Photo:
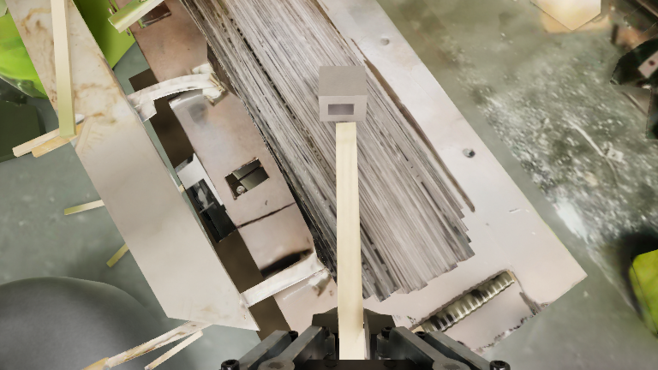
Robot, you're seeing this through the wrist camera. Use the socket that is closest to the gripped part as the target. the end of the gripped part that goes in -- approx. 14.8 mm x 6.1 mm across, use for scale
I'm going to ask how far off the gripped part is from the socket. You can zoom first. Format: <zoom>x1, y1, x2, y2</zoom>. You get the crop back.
<zoom>270, 60, 400, 190</zoom>
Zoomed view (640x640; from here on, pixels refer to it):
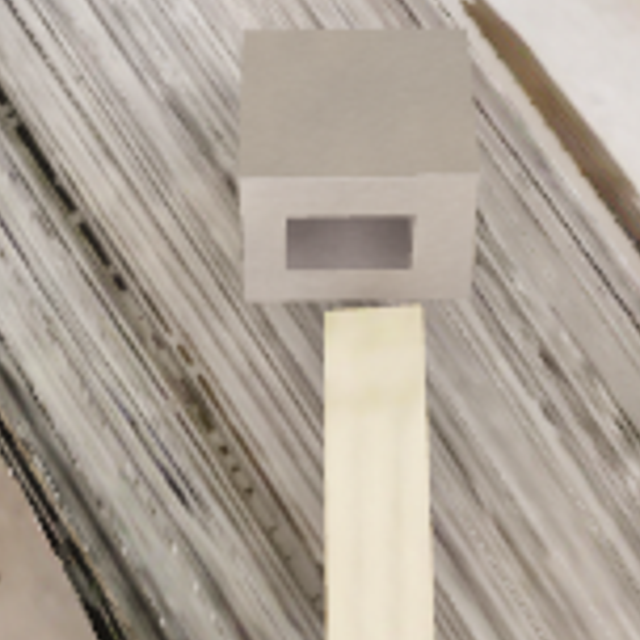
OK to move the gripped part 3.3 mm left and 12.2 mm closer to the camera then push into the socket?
Not yet. Swing the gripped part's rear end 12° closer to the camera, pivoting on its leading end. Turn it 7° clockwise, as seen from its rear end. Then make that move, and push it straight in.
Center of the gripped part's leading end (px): [373, 319]
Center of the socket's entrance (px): [349, 243]
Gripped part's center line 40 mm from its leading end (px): [377, 560]
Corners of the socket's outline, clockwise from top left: [283, 217], [415, 215], [412, 269], [284, 270]
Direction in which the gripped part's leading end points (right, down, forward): [0.00, -0.90, 0.43]
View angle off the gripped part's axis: 56°
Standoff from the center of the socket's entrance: 2.9 mm
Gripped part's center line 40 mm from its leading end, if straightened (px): [380, 524]
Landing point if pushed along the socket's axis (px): [373, 305]
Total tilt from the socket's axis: 12°
